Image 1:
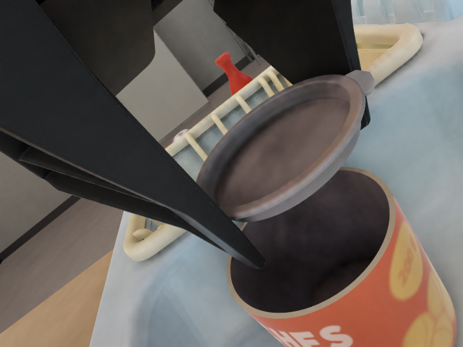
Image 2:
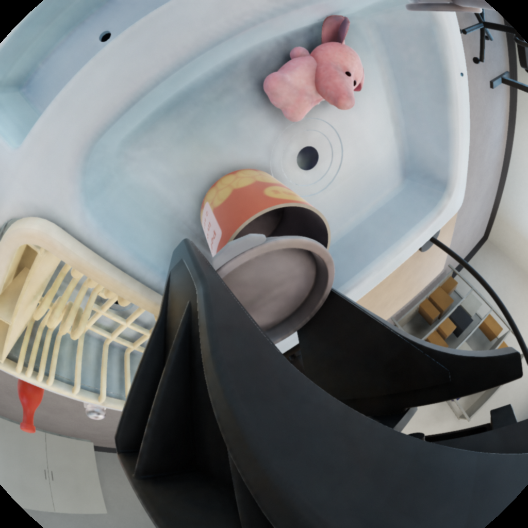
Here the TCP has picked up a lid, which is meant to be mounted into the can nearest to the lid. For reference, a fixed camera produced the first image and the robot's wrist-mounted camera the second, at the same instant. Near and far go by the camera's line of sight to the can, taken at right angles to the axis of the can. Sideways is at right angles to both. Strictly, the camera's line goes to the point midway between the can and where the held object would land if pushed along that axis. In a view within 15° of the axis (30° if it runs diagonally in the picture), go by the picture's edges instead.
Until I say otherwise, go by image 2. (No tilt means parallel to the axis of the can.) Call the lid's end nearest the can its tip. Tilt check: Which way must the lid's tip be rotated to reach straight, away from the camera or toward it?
The tip must be rotated 2° away from the camera.

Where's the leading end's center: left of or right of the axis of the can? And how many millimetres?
Left, 16.4 mm

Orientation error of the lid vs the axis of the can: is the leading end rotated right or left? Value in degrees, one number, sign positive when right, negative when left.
-3

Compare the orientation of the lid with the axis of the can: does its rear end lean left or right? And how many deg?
Right, 3°

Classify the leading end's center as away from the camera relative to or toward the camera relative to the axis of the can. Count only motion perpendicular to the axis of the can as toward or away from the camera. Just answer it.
Toward

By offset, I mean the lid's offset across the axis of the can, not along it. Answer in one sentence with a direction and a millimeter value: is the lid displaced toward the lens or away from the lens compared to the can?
It is displaced 8.5 mm toward the lens.
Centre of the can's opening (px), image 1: [301, 232]
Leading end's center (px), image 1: [281, 156]
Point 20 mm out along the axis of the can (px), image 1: [268, 191]
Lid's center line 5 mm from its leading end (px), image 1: [273, 146]
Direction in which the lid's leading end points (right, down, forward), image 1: [0.61, 0.67, 0.44]
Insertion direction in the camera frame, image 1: [0.59, 0.71, 0.39]
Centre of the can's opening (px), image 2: [279, 259]
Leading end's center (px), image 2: [259, 295]
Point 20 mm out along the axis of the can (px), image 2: [297, 285]
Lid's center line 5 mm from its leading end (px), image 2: [264, 303]
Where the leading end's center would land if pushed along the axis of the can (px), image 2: [244, 266]
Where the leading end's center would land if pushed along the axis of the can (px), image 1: [309, 194]

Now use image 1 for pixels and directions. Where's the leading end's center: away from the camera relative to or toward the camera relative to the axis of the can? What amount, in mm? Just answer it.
Away, 15.3 mm

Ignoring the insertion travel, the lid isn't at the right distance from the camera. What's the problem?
It's too far from the camera.
